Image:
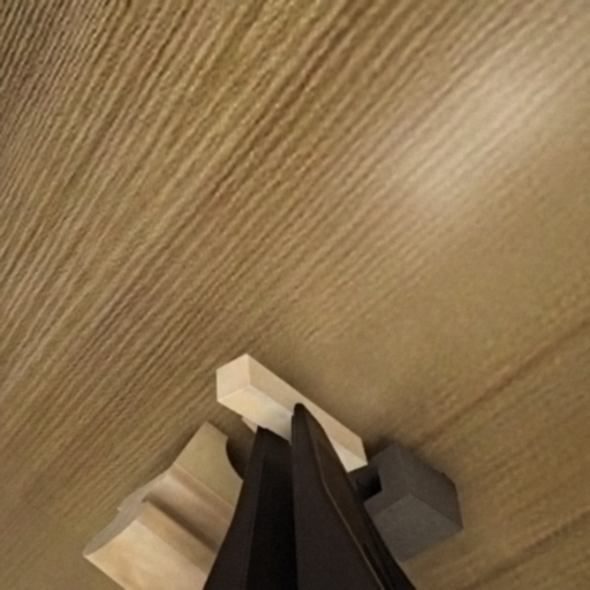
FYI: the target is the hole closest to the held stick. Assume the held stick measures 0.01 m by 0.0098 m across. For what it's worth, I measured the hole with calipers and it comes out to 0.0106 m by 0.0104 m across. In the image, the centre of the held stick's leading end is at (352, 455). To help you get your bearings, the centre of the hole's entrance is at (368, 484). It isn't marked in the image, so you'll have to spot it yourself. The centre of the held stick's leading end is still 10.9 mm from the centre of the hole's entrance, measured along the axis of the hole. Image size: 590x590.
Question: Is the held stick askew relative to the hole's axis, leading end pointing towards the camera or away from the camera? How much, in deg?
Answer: away, 23 degrees
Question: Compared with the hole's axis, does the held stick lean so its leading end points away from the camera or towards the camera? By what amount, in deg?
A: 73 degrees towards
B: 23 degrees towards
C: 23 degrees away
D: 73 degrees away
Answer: C
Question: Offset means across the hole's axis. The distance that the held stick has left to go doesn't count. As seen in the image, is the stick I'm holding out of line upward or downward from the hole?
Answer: upward
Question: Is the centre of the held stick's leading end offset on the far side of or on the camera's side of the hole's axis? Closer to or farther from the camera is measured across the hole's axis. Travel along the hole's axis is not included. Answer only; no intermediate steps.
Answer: far side
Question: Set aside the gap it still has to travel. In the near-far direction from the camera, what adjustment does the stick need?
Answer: Move it nearer the camera.
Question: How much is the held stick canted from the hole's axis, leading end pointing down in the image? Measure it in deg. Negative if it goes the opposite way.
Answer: 0
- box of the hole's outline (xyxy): [355, 464, 382, 504]
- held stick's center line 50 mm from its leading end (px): (274, 405)
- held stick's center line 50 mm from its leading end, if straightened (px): (243, 384)
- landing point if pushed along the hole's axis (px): (372, 469)
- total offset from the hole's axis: 6 mm
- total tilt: 23 degrees
